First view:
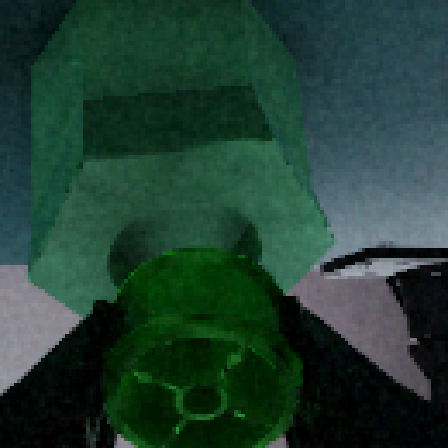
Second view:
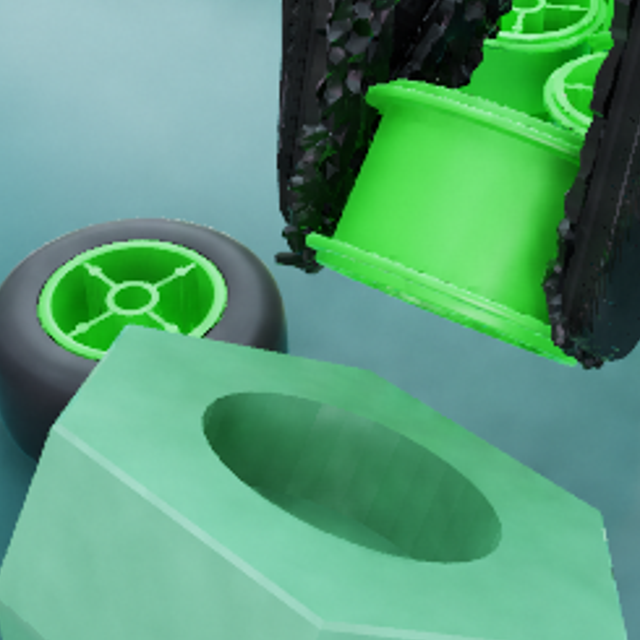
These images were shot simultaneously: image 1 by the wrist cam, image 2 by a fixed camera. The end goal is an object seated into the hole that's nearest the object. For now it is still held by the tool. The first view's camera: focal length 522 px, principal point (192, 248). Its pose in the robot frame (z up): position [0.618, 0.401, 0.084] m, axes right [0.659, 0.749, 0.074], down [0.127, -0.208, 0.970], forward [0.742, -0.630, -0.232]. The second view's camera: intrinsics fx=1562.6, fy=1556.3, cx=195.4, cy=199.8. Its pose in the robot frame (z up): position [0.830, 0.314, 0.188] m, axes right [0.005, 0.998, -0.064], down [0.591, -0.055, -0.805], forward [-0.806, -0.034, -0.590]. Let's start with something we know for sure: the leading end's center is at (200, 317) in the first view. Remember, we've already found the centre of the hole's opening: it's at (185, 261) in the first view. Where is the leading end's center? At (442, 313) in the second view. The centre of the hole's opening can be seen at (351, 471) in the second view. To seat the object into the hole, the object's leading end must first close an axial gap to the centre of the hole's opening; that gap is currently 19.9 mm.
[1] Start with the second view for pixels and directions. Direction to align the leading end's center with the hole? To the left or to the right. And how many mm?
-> left, 2.4 mm
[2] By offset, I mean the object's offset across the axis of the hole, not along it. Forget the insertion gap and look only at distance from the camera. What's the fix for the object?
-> Move it toward the camera.
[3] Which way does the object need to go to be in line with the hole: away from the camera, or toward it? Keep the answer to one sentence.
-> It needs to go toward the camera.
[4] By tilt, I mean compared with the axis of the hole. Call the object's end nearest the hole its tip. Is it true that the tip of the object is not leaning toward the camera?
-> No
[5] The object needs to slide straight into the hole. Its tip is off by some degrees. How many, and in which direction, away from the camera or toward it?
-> 17.2 degrees, toward the camera.
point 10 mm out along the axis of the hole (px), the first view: (192, 295)
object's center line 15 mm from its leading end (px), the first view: (201, 372)
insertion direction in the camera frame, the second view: [-0.33, 0.91, 0.26]
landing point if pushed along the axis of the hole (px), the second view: (377, 466)
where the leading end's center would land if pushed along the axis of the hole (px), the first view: (186, 246)
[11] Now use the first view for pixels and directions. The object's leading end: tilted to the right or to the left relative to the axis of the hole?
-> right
